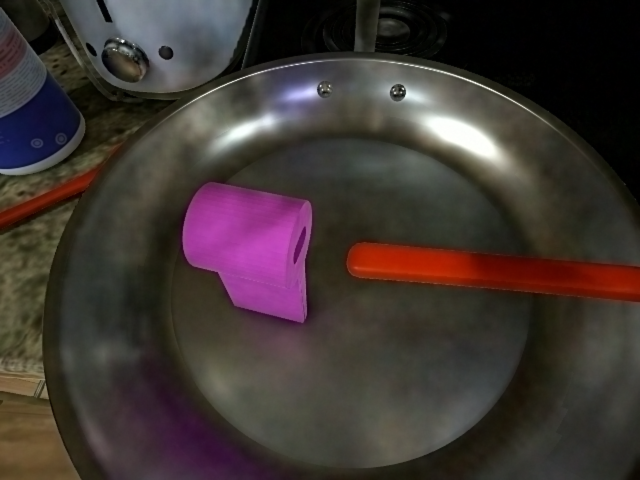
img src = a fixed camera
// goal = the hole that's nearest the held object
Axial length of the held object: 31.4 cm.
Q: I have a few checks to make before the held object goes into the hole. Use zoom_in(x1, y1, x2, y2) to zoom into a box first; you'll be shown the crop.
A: zoom_in(250, 130, 500, 380)
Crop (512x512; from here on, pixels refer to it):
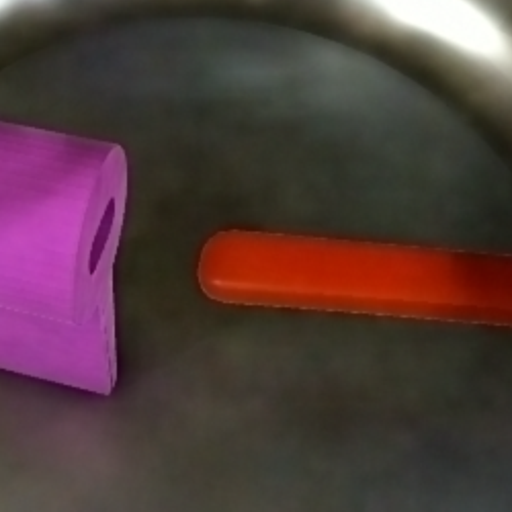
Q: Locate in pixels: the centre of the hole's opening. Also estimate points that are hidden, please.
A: (102, 235)
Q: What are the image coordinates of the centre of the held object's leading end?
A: (201, 263)
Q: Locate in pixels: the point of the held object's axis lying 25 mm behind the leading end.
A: (318, 273)
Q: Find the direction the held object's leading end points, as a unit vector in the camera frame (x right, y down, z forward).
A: [-0.96, -0.07, 0.27]
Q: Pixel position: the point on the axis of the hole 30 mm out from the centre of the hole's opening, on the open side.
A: (241, 265)
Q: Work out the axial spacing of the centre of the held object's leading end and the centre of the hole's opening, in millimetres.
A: 21.2
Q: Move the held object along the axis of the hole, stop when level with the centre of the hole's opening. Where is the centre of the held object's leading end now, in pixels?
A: (108, 243)
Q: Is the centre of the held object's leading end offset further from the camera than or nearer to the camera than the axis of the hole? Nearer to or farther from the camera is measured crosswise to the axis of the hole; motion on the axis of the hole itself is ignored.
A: Further
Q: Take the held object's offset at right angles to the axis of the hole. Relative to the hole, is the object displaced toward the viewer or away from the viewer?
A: Away from the viewer
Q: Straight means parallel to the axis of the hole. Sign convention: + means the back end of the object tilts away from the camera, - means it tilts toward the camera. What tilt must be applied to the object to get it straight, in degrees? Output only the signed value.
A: +7
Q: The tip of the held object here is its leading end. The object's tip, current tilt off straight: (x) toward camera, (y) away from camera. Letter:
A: y
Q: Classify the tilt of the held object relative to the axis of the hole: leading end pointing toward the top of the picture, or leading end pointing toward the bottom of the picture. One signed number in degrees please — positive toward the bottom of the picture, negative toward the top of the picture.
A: +7
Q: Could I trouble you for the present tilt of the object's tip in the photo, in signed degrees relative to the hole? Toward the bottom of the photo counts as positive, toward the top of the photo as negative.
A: +7°
